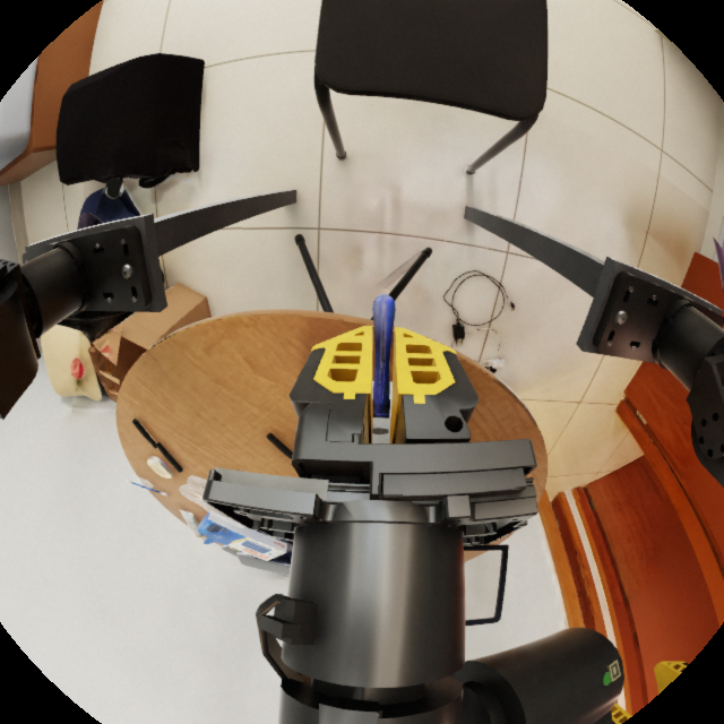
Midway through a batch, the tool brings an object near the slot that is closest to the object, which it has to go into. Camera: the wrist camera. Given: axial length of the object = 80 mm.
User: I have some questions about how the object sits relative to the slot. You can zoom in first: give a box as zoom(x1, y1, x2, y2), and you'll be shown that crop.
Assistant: zoom(320, 340, 440, 460)
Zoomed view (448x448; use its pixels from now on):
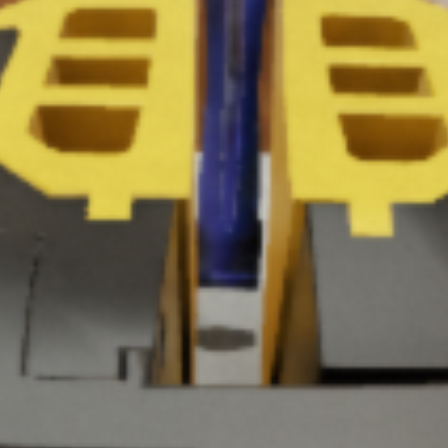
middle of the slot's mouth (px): (219, 339)
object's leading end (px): (225, 283)
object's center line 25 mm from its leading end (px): (230, 169)
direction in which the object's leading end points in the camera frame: [0.01, 0.81, 0.58]
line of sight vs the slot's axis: 43.6°
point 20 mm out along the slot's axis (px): (223, 254)
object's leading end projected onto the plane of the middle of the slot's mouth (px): (222, 339)
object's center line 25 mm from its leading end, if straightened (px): (231, 165)

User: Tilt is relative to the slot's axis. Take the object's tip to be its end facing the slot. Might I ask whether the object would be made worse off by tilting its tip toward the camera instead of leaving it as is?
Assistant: No

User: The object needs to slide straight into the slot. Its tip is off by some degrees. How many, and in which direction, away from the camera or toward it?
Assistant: 2.3 degrees, away from the camera.
